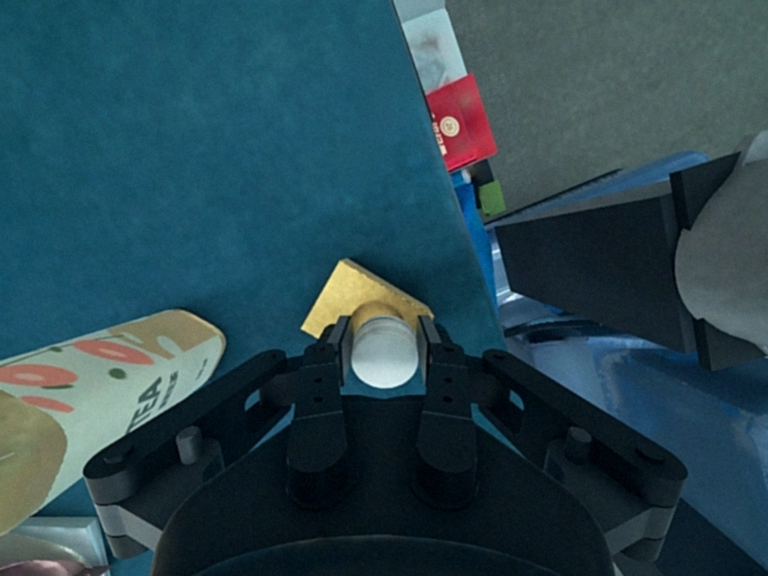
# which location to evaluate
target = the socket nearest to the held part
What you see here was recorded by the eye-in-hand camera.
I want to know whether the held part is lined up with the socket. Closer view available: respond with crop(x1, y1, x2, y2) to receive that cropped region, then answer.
crop(320, 280, 440, 400)
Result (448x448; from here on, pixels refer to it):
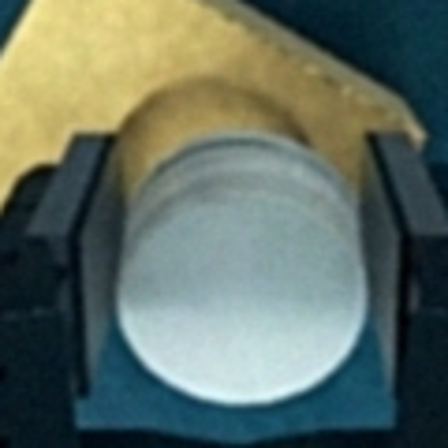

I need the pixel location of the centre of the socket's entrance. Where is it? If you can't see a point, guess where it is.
(210, 179)

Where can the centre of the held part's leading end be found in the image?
(242, 235)

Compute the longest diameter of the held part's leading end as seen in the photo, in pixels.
237

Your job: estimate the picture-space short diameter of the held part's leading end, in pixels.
203

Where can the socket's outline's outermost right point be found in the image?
(315, 186)

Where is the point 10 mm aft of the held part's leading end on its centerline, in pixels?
(242, 271)

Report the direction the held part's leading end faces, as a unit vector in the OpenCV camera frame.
[0.00, -0.36, 0.93]

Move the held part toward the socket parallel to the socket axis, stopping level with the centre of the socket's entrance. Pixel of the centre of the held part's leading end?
(243, 171)

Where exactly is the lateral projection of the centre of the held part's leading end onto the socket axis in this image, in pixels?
(201, 244)

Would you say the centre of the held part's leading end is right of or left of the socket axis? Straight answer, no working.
right

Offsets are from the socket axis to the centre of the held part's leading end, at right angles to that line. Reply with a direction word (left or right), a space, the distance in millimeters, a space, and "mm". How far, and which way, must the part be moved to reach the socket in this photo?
left 6 mm

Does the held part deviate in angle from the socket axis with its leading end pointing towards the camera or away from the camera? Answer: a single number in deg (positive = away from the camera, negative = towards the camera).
-12

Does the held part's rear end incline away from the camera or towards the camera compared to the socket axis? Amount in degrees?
12° away

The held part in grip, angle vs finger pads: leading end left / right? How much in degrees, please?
0°

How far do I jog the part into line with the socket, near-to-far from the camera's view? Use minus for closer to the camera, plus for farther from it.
+2 mm

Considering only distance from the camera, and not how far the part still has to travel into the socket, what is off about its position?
It is too close to the camera
